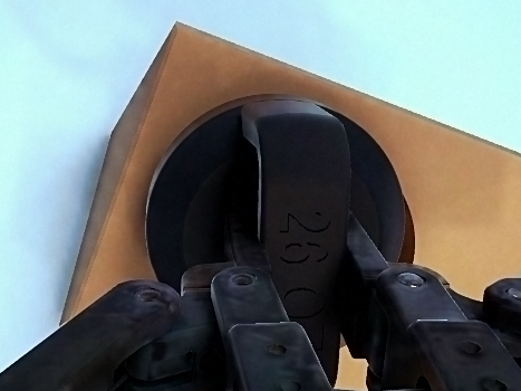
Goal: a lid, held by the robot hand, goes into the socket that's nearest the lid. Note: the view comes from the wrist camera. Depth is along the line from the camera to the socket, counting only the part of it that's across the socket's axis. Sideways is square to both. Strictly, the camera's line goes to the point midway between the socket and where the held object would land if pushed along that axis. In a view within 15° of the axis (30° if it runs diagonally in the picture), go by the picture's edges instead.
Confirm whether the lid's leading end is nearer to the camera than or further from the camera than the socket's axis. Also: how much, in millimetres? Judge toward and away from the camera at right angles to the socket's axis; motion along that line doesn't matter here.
Nearer, 17 mm

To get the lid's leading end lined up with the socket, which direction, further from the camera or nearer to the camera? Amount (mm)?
Further, 17 mm

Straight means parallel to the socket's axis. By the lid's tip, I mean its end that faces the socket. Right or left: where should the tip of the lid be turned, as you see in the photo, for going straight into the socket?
right

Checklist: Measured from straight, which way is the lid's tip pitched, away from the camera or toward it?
The tip is pitched 1.7° away from the camera.

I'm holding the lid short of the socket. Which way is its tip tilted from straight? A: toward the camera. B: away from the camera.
B
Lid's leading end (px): (267, 215)
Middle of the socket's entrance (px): (296, 253)
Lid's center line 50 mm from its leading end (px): (299, 275)
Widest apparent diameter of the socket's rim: 237 px
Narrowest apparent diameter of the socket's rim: 217 px
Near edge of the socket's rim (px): (251, 148)
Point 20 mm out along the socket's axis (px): (307, 279)
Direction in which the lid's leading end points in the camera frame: [0.00, -0.25, 0.97]
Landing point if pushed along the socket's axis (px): (265, 211)
